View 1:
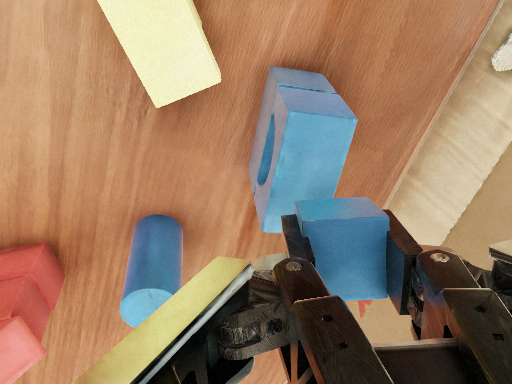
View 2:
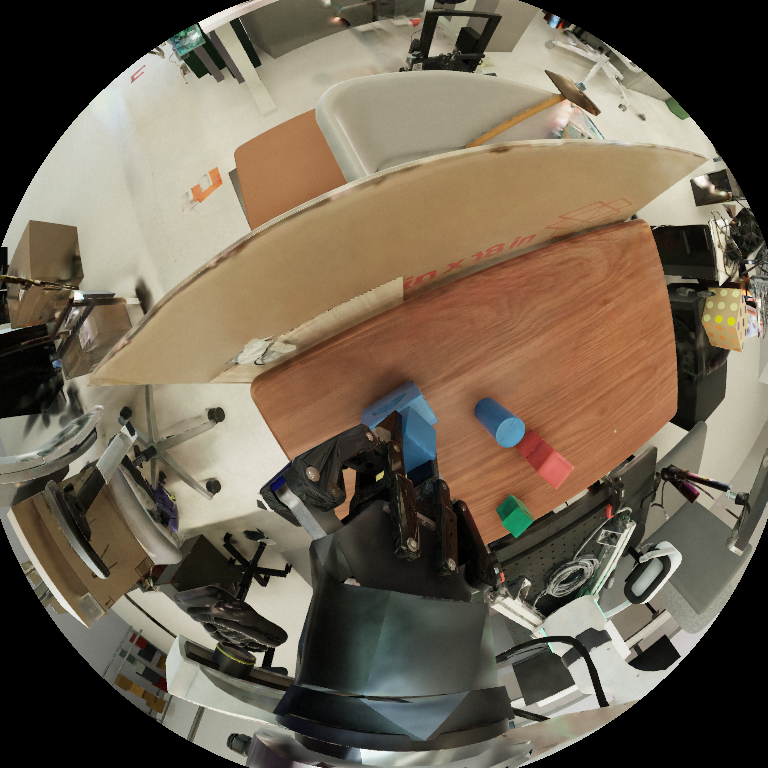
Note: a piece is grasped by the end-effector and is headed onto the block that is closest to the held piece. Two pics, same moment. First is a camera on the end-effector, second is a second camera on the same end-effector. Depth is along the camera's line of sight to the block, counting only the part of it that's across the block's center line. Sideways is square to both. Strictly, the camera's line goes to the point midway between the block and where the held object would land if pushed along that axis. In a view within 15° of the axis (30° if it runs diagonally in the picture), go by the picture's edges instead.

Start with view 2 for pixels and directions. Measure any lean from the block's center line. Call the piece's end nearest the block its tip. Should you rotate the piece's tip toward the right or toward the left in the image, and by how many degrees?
Toward the left, 15°
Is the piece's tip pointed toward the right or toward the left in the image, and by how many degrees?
Toward the right, 15°
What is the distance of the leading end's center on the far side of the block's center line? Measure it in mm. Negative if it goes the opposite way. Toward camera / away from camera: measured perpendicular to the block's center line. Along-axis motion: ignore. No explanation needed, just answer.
-9.2
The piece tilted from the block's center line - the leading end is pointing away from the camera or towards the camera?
towards
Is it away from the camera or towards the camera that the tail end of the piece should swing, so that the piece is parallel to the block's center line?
towards
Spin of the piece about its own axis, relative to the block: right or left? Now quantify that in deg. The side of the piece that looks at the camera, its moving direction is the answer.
left, 12°
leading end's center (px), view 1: [330, 234]
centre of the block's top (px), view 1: [306, 179]
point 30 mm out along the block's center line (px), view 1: [323, 220]
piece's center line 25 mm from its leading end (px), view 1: [344, 256]
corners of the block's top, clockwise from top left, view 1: [289, 110], [359, 119], [321, 237], [260, 233]
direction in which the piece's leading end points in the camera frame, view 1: [-0.02, -0.22, 0.98]
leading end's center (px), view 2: [408, 427]
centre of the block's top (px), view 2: [399, 427]
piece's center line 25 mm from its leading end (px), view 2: [404, 452]
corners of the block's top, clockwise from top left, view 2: [358, 432], [421, 393], [439, 421], [378, 458]
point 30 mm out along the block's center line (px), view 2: [402, 443]
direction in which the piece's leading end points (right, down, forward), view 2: [0.16, -0.52, 0.84]
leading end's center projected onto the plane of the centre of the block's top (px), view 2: [404, 415]
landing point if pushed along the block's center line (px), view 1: [315, 198]
